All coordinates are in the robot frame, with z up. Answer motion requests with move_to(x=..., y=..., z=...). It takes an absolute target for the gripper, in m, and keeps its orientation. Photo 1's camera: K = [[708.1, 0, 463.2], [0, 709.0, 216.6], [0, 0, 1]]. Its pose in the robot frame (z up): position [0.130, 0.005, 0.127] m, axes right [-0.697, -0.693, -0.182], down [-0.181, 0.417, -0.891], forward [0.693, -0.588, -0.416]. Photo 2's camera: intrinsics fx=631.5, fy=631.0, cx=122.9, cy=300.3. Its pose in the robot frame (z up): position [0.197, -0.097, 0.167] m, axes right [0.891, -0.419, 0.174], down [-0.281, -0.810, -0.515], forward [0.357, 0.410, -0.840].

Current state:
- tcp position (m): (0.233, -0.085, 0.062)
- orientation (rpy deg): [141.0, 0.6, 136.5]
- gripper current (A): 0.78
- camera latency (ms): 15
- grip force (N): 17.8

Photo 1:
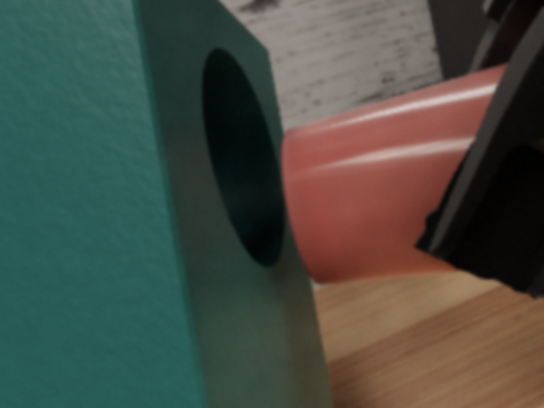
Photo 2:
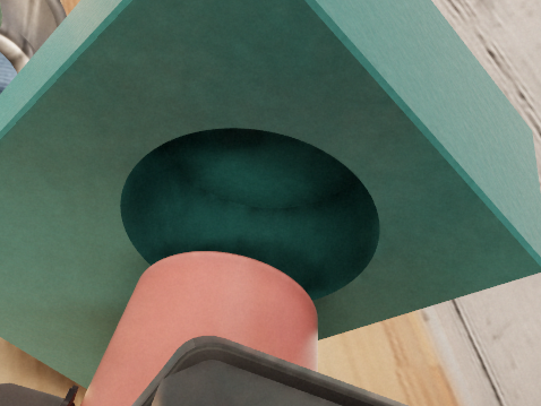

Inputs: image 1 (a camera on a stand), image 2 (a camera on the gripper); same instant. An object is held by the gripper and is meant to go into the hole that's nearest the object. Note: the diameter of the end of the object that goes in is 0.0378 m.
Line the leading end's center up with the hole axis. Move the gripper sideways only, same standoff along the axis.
move_to(x=0.231, y=-0.084, z=0.075)
